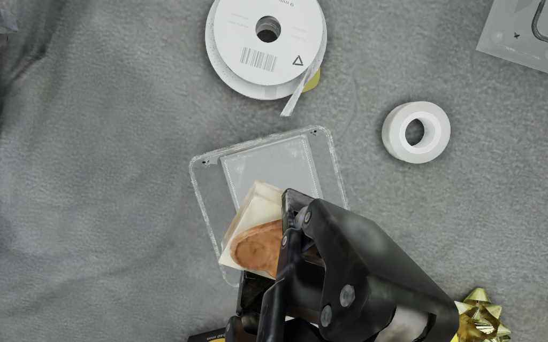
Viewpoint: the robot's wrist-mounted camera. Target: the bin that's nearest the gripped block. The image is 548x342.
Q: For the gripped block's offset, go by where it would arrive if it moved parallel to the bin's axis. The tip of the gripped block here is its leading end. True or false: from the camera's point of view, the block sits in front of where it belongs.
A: False
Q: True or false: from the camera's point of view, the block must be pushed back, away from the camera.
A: False
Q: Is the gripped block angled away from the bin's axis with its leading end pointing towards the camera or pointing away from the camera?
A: Towards
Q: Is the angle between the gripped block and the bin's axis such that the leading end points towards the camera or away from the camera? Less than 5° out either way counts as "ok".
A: Towards
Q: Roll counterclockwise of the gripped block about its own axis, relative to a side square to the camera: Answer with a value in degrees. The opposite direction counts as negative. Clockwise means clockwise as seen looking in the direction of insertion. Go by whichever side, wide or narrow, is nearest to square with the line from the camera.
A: -29
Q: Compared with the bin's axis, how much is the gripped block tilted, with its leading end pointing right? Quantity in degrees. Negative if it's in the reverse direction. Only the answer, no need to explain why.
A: 0
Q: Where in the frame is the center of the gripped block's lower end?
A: [275, 226]
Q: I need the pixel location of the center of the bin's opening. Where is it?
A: [275, 209]
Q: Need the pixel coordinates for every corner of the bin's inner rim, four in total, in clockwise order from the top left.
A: [189, 162], [323, 125], [355, 253], [230, 286]
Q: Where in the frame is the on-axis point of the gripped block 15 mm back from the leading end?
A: [277, 242]
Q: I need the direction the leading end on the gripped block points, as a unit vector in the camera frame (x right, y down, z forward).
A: [-0.04, -0.49, 0.87]
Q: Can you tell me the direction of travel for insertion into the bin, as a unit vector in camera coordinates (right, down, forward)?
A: [-0.02, -0.16, 0.99]
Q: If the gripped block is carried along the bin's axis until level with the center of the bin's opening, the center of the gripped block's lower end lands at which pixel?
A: [274, 210]
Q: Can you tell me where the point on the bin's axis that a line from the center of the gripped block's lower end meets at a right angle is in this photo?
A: [276, 224]
